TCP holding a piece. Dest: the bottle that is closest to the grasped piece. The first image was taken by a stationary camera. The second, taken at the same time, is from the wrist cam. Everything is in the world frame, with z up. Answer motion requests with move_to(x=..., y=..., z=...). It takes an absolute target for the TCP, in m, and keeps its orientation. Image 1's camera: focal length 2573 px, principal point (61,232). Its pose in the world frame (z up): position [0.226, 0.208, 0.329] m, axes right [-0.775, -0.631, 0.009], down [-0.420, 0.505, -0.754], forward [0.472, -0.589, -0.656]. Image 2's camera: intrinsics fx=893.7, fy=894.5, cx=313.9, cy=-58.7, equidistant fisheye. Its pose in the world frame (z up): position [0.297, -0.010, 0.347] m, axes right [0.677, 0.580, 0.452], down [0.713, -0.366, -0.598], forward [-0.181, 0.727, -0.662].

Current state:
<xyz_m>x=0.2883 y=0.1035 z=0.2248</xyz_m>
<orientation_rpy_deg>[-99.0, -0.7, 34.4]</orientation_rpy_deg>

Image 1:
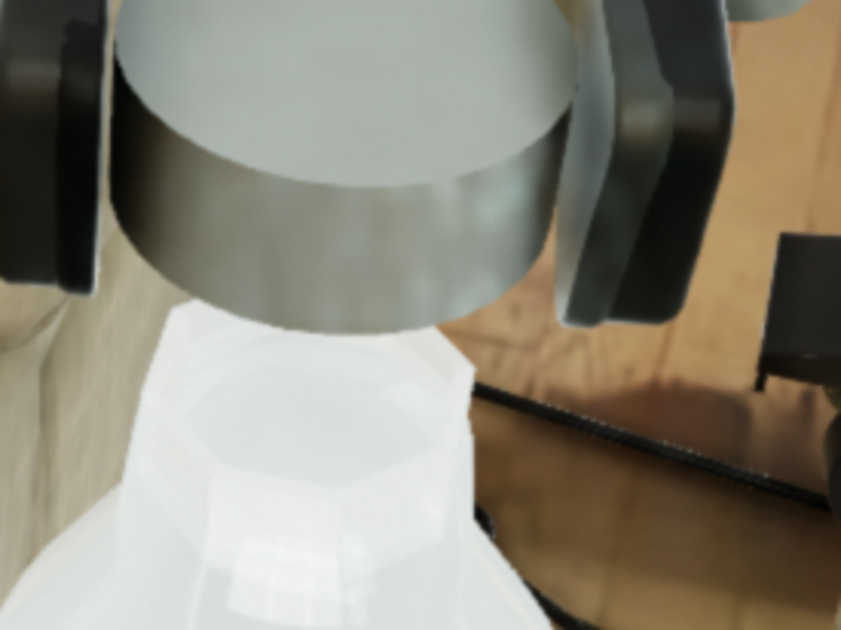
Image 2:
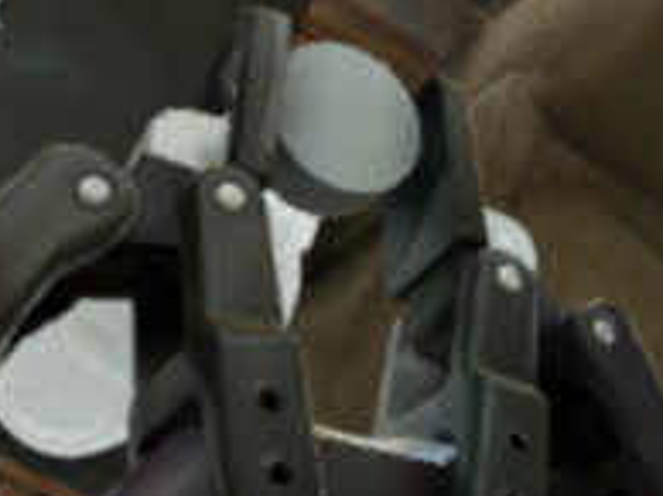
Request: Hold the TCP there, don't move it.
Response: move_to(x=0.2883, y=0.1035, z=0.2248)
